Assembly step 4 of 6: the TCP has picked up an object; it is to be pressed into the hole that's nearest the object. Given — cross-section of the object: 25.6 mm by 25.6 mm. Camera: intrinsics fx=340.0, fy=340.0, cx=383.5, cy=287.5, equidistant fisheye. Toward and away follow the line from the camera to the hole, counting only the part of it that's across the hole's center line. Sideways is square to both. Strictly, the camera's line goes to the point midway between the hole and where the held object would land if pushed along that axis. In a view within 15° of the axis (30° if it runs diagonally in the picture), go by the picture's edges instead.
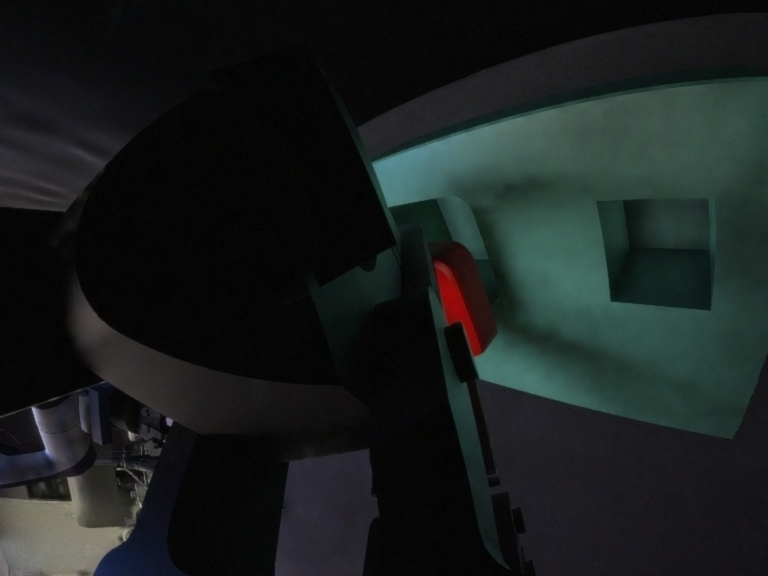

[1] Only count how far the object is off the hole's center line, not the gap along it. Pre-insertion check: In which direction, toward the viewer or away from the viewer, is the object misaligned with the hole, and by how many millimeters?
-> Toward the viewer, 2.8 mm

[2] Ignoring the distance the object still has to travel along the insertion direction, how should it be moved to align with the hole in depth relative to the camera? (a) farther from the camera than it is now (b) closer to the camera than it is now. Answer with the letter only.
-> a

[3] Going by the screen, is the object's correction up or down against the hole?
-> The correction is up on the screen.
